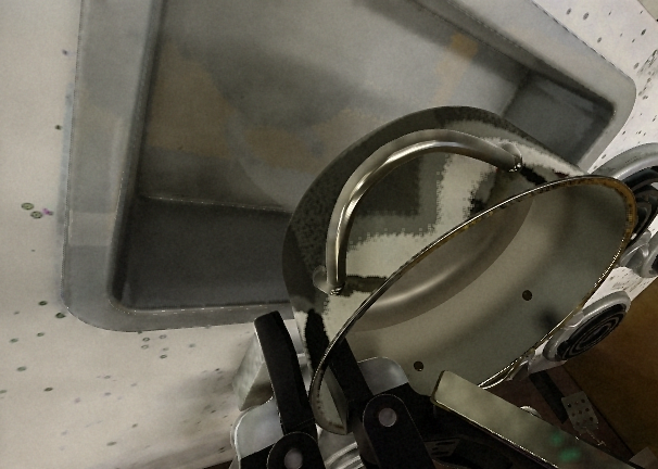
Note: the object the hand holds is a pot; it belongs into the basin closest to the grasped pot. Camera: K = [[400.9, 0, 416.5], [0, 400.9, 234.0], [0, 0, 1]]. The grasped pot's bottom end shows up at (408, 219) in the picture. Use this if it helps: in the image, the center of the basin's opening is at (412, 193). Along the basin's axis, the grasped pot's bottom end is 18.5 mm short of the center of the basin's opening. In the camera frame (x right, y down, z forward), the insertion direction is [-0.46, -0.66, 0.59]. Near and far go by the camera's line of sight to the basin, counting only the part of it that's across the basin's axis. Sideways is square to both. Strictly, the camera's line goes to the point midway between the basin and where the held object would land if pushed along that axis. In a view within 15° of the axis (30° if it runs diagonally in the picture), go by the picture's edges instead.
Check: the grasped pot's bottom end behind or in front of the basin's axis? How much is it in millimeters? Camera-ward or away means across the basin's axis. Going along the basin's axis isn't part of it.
8 mm in front
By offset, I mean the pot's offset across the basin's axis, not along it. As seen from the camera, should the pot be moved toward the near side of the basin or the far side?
far
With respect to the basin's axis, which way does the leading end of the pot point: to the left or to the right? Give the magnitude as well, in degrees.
1° left
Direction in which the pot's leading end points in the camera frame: [-0.48, -0.65, 0.59]
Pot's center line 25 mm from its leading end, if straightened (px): (435, 258)
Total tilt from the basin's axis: 1°
